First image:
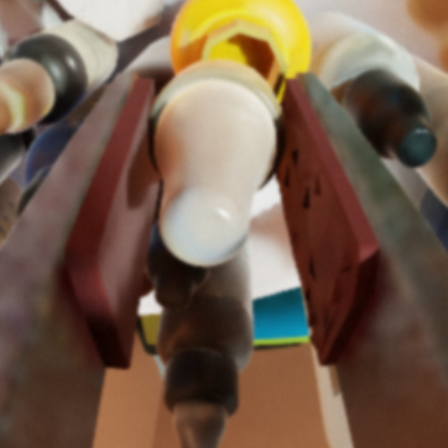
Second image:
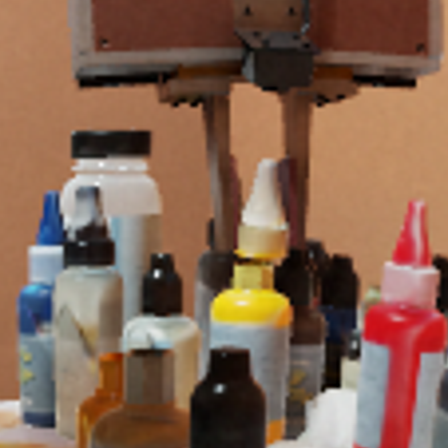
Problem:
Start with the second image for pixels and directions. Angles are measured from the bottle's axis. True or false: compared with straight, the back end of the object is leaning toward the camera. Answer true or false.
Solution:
true

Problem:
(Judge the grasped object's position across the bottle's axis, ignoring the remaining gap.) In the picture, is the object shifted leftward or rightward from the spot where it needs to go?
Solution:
It's shifted rightward.

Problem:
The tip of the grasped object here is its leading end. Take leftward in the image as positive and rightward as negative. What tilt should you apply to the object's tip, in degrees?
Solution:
-2°

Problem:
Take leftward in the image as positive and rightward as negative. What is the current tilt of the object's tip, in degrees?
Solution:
2°

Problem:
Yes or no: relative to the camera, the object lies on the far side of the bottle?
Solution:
Yes

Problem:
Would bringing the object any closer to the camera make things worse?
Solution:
No
